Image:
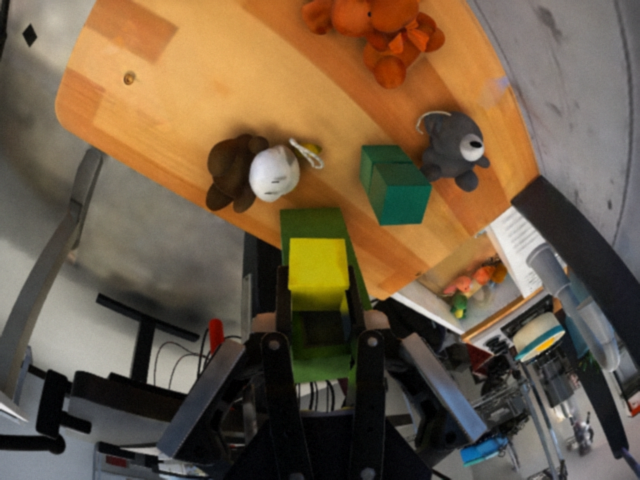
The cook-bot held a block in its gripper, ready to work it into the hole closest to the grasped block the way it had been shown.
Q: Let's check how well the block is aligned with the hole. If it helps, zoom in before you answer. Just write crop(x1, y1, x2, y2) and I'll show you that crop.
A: crop(240, 200, 410, 370)
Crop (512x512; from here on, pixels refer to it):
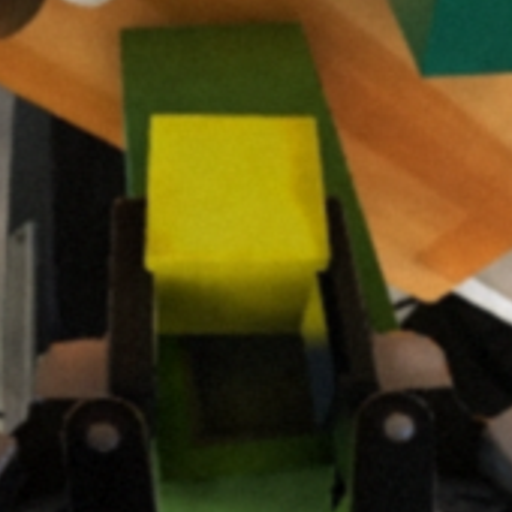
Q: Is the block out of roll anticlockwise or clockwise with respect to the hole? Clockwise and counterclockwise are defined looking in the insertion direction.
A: Clockwise
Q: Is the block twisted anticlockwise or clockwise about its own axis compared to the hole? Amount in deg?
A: Clockwise, 6.1 degrees
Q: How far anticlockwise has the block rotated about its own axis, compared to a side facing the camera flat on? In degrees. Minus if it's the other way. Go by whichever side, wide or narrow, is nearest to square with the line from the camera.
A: 6.3
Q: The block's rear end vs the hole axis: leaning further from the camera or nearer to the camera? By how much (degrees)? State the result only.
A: Nearer, 8.7 degrees
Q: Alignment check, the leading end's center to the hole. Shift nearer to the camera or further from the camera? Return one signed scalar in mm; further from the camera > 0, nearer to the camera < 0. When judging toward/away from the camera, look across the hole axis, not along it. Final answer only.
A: -14.2
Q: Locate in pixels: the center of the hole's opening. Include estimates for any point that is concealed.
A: (280, 348)
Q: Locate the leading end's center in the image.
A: (227, 266)
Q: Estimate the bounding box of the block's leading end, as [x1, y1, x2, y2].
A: [151, 203, 307, 334]
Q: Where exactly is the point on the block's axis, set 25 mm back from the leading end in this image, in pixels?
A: (234, 196)
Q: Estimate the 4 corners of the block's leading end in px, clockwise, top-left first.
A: (154, 203), (297, 204), (307, 333), (151, 334)
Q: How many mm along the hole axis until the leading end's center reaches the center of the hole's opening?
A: 4.5 mm
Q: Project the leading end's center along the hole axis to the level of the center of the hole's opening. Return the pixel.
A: (226, 280)
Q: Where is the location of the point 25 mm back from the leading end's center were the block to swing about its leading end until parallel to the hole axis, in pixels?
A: (235, 179)
